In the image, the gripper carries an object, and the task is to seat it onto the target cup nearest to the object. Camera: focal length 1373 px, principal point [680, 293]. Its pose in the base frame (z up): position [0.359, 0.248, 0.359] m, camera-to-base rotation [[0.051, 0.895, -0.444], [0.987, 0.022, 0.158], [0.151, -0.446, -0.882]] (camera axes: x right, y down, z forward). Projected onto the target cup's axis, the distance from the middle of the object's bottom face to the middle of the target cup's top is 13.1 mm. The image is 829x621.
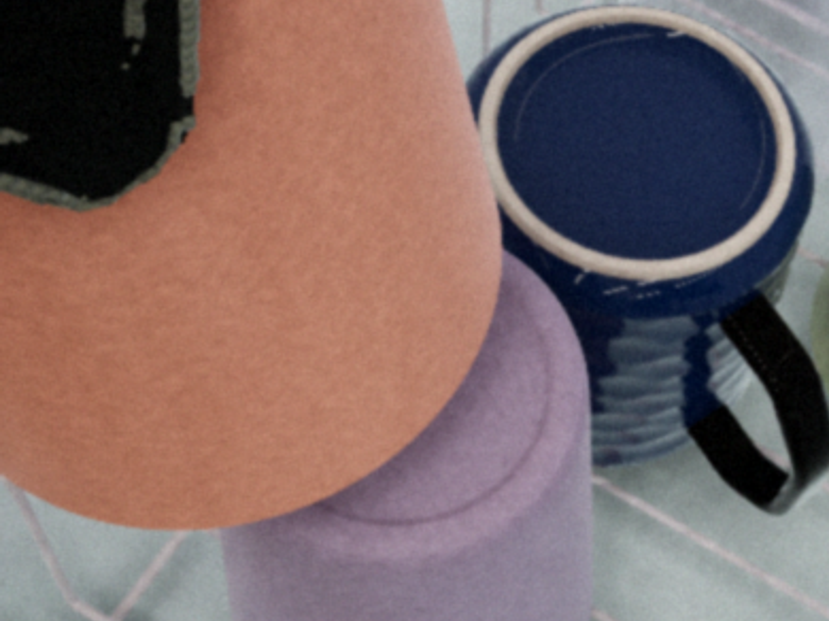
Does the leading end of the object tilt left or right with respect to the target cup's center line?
Right
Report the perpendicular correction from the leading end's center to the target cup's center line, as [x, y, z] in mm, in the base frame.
[14.4, 28.0, 0.0]
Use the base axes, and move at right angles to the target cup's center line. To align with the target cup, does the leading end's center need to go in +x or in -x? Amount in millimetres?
14.4 mm +x
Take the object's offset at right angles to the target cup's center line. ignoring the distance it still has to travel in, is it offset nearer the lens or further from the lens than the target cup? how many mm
further from the lens, 20.6 mm
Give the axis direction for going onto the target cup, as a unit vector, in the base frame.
[0.00, 0.00, -1.00]
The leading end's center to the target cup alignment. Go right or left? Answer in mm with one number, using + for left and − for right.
-23.8
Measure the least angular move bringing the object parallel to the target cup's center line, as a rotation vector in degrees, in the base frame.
[-4, 0, 0]
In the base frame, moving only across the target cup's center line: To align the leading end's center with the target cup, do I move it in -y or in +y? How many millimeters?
28.0 mm +y
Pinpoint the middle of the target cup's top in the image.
[401, 378]
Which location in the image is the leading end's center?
[218, 257]
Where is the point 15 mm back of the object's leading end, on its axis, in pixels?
[194, 209]
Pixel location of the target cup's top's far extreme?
[366, 221]
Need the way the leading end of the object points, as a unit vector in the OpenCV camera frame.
[-0.07, 0.44, 0.89]
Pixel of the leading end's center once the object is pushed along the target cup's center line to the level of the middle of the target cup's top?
[229, 295]
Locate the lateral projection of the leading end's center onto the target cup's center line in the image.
[399, 345]
